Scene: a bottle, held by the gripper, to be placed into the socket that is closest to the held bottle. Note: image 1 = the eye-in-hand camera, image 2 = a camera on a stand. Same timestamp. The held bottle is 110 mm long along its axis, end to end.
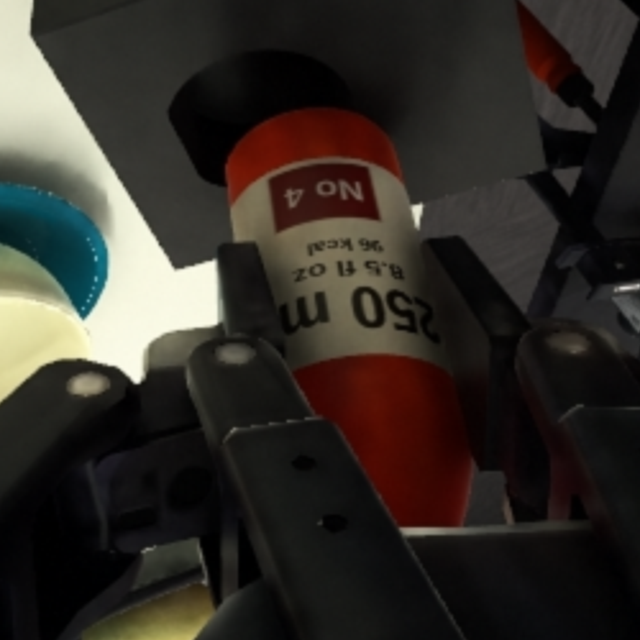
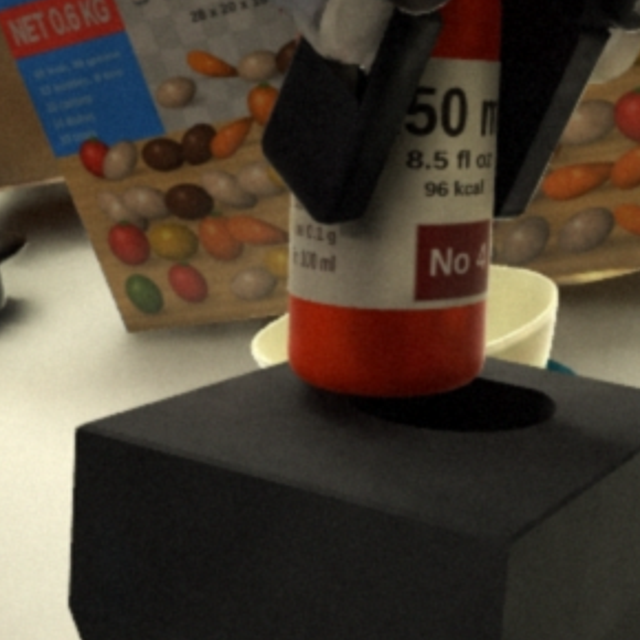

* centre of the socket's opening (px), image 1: [260, 124]
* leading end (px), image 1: [306, 159]
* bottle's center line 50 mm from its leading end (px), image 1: [352, 391]
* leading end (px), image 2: [386, 377]
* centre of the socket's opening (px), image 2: [452, 398]
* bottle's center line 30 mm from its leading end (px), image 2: [392, 199]
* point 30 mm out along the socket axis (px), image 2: [467, 224]
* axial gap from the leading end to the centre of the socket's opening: 3 mm
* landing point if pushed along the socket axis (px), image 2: [385, 395]
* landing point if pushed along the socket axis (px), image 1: [304, 148]
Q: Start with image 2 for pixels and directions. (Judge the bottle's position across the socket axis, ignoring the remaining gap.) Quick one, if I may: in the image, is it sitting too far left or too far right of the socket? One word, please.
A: left
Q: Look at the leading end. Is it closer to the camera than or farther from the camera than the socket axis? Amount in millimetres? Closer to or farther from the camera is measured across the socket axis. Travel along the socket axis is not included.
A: closer, 1 mm
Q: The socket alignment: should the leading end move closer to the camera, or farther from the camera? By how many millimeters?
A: farther, 1 mm
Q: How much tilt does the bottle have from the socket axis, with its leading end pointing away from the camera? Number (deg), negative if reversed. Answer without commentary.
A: -1
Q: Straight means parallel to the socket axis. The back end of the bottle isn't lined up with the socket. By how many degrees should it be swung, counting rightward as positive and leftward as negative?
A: +3°
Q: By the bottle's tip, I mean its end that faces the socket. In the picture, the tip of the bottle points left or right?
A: right
